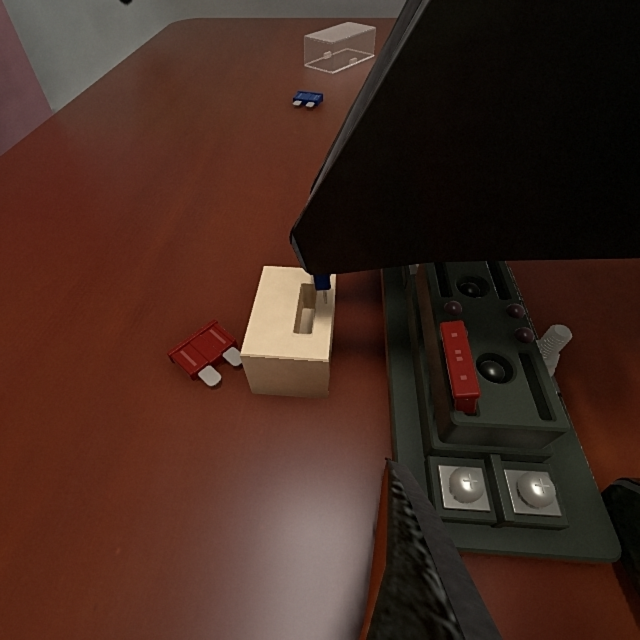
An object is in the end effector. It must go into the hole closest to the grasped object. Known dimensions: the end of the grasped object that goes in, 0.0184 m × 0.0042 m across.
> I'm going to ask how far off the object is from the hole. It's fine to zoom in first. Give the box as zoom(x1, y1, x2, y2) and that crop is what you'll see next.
zoom(250, 230, 380, 360)
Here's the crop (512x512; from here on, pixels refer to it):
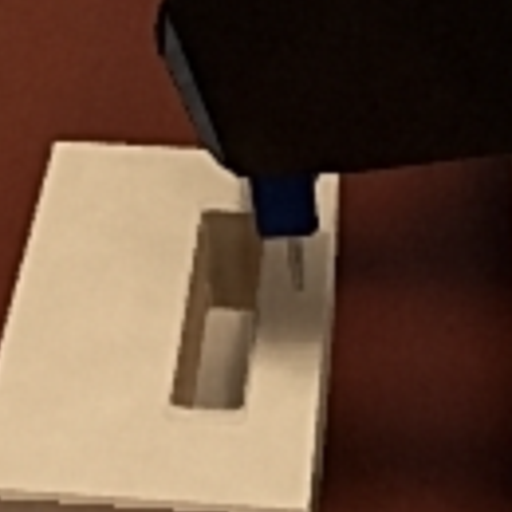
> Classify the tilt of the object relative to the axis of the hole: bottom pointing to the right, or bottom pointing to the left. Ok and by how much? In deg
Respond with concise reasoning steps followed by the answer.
Bottom at [299, 236]
10 mm back along its center line: [283, 125]
If it were straight, that would be at [300, 135]
The difference has a component of 15.8 px to the left
At about 14.37 px/mm, that's 15.8 / 14.37 = 1.1 mm
Its tail end leans asin(1.1 / 10) = 6° that way, so its bottom points to the right
Final answer: Right, 6°
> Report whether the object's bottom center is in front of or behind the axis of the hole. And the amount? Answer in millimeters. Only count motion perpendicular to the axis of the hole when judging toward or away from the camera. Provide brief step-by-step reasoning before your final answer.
Bottom at [299, 236], hole at [221, 304]
Gap along the axis ≈ 2.2 mm
Pushed straight in, it lands at [298, 256]
Its miss has a component of 45.9 px away from the viewer
Scale that way ≈ 9.92 px/mm
Offset = 45.9 / 9.92 = 4.6 mm
Final answer: Behind, 4.6 mm
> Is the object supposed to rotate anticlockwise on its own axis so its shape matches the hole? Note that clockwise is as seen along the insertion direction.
No
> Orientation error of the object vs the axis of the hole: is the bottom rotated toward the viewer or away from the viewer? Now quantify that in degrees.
Toward, 7°
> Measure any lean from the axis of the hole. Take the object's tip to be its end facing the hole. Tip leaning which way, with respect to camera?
Toward the camera.
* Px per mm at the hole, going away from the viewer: 10.2
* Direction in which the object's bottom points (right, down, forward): [0.12, 0.71, 0.69]
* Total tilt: 10°
